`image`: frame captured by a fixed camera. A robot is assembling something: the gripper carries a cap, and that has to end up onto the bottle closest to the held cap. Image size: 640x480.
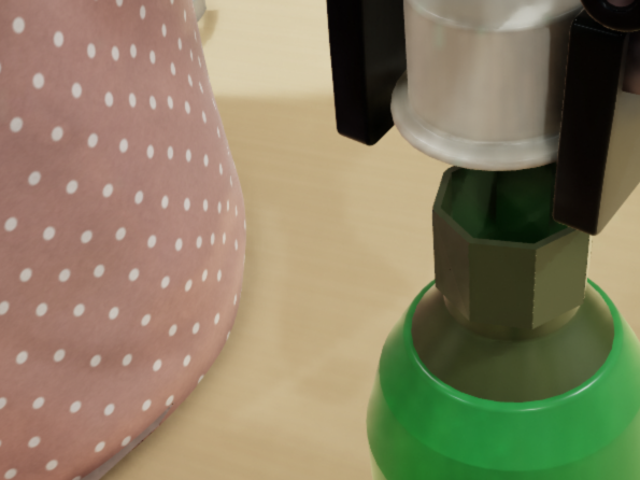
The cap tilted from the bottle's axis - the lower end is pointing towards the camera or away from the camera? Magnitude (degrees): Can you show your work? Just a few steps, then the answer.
If it were straight, the cap would be seen about 55° from end-on
It's seen about 54° from end-on
Its rear end leans 55 - 54 = 1° towards the camera, so its lower end points away from the camera
So: 1° away
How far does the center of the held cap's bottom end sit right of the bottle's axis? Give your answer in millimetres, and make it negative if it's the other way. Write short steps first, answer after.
Lower end at (502, 102), bottle at (515, 194)
Gap along the axis ≈ 22.2 mm
Pushed straight on, it lands at (501, 207)
Its miss has a component of 13.9 px left
Scale that way ≈ 5.81 px/mm
Offset = 13.9 / 5.81 = 2.4 mm
So: -2.4
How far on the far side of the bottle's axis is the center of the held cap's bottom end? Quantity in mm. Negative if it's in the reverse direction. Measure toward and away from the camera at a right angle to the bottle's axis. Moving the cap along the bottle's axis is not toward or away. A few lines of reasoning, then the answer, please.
Lower end at (502, 102), bottle at (515, 194)
Gap along the axis ≈ 22.2 mm
Pushed straight on, it lands at (501, 207)
Its miss has a component of 12.4 px towards the camera
Scale that way ≈ 3.63 px/mm
Offset = 12.4 / 3.63 = 3.4 mm
So: -3.4
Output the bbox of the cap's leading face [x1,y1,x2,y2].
[391, 41, 619, 173]
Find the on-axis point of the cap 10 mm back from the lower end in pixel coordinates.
(503, 49)
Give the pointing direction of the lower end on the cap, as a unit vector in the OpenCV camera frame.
[0.17, 0.69, 0.70]
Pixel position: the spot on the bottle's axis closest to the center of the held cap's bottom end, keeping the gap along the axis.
(518, 90)
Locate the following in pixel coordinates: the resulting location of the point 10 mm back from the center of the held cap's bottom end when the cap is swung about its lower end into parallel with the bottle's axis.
(503, 49)
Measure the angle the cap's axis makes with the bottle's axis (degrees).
1
